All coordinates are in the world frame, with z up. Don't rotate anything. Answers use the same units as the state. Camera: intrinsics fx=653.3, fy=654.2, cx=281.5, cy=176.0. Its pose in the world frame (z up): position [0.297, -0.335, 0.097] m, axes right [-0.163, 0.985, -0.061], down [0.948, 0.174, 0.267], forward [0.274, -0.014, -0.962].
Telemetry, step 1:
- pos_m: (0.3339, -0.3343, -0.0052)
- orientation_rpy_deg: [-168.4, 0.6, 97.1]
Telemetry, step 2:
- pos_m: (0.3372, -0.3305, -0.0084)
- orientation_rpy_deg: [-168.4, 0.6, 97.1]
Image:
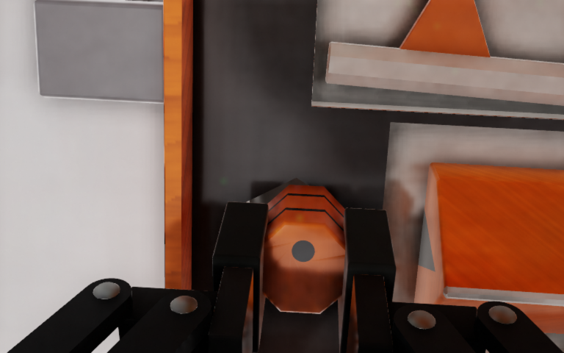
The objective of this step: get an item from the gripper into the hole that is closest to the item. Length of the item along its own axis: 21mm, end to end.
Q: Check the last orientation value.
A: [-168.4, 0.6, 97.1]

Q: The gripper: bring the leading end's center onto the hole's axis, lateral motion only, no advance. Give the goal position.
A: (0.3394, -0.3322, -0.0084)

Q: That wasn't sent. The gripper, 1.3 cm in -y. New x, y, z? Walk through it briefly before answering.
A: Now at (0.3372, -0.3305, -0.0084)
Move by (0.0000, -0.0130, 0.0000)
x: 0.3372 + 0.0000 = 0.3372
y: -0.3305 - 0.0130 = -0.3435
z: -0.0084 + 0.0000 = -0.0084
Answer: (0.3372, -0.3435, -0.0084)

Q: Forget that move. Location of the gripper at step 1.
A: (0.3339, -0.3343, -0.0052)
